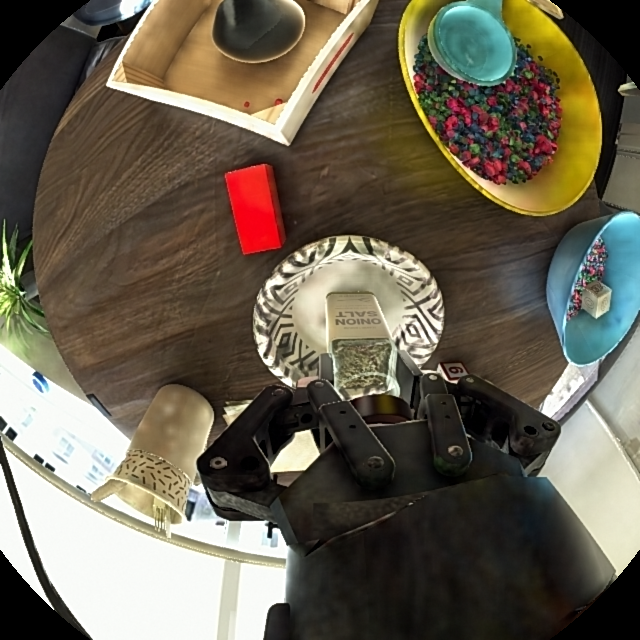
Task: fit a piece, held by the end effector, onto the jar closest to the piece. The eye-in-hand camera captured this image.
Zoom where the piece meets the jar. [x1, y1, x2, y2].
[290, 350, 420, 480]
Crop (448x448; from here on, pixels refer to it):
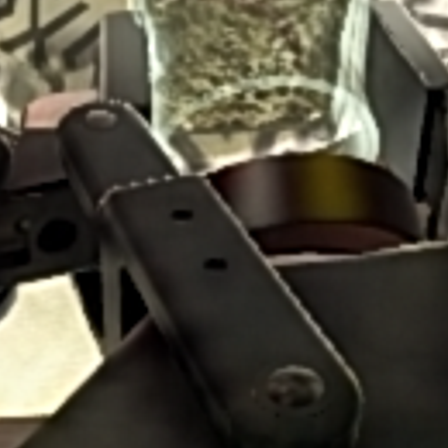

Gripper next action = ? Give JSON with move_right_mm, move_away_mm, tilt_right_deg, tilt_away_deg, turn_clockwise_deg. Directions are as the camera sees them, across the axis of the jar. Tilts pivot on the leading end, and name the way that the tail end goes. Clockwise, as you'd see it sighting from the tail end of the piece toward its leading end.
{"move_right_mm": -0.1, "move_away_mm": -3.1, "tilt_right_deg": 2, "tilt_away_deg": -4, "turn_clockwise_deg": 0}
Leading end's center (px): (279, 241)
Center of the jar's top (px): (264, 163)
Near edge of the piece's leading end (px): (263, 154)
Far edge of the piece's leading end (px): (292, 309)
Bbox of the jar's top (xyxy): [148, 77, 379, 236]
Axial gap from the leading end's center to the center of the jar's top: 14.3 mm
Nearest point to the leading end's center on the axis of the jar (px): (276, 229)
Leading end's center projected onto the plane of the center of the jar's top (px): (267, 175)
